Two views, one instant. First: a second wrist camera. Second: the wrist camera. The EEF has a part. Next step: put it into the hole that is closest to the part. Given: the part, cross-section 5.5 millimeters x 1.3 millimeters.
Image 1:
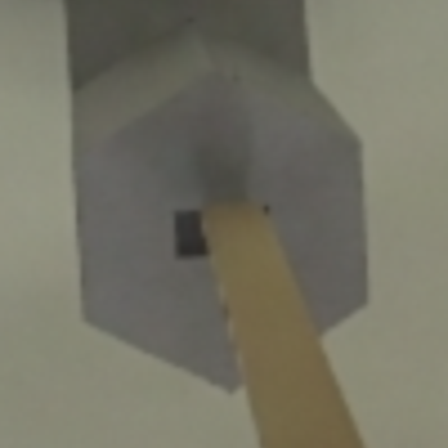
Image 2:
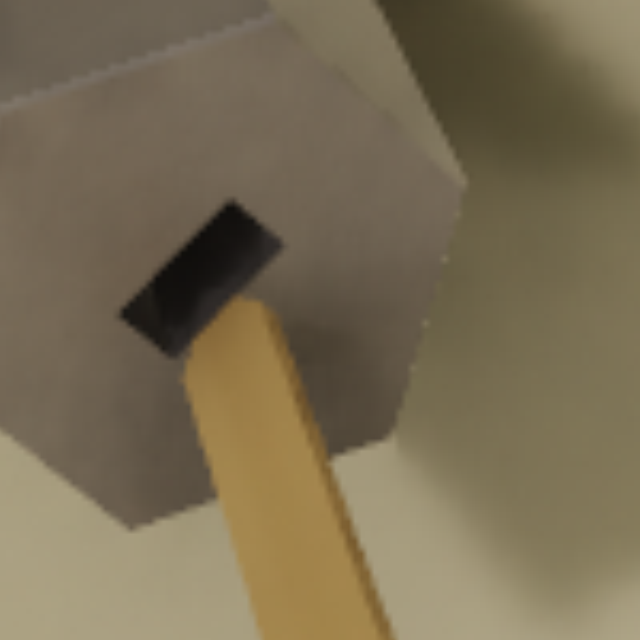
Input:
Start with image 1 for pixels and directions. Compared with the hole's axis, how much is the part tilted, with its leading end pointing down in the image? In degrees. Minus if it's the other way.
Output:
0

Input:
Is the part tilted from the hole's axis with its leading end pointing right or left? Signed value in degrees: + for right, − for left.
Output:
0

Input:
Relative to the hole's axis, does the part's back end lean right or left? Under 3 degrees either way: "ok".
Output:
ok

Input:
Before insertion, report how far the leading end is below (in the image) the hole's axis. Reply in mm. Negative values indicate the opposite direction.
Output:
-2.1

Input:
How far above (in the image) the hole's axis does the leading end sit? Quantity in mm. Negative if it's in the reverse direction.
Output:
2.1

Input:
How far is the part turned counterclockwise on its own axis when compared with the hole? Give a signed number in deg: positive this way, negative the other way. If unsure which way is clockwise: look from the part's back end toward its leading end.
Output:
0
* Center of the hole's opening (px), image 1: (222,232)
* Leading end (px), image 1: (231,211)
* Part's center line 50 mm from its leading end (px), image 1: (265,311)
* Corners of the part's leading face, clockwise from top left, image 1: (203,205), (257,202), (258,216), (204,220)
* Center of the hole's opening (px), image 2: (201,279)
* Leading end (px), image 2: (222,326)
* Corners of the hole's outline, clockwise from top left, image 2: (230,198), (286,245), (173,360), (116,314)
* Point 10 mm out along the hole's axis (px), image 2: (231,373)
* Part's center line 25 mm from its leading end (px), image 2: (310,588)
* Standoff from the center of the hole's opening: 1.4 mm
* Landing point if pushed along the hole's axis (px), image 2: (218,313)
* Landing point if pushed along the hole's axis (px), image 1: (230,208)
